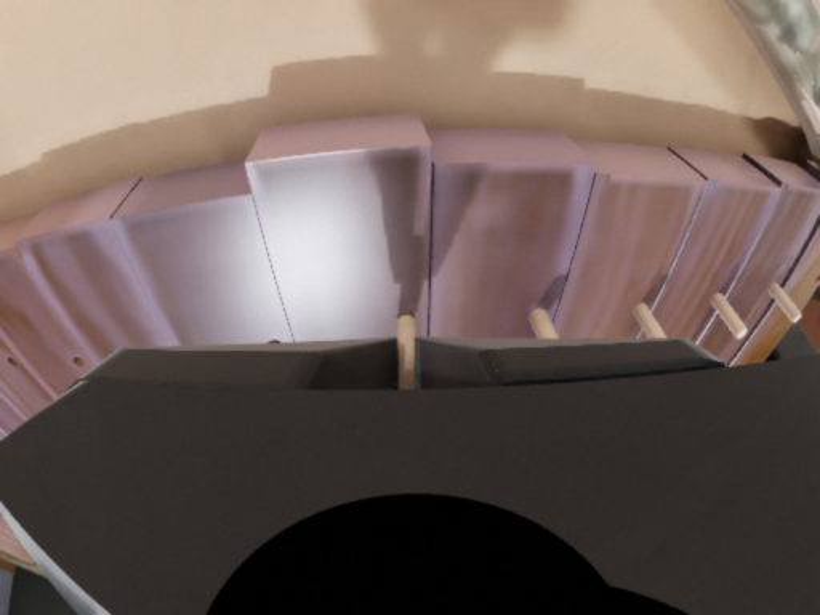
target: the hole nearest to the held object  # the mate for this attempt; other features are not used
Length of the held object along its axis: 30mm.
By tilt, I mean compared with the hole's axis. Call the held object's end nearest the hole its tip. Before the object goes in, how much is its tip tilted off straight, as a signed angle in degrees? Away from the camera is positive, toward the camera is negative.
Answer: +3°
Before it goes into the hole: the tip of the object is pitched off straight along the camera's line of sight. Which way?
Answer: Away from the lens
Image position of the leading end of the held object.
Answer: (405, 321)
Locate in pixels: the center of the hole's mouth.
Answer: (406, 316)
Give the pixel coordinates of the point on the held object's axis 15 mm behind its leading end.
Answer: (406, 362)
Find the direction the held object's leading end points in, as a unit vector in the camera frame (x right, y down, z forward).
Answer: [-0.02, -0.66, 0.75]
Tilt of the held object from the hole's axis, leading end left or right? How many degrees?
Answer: 6° right
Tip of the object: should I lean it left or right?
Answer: Left.
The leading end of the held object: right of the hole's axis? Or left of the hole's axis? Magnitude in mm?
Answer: 0 mm
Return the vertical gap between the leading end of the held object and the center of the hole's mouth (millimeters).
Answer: 2
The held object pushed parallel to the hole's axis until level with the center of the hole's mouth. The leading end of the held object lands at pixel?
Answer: (405, 315)
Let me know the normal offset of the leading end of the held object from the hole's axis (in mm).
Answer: 1
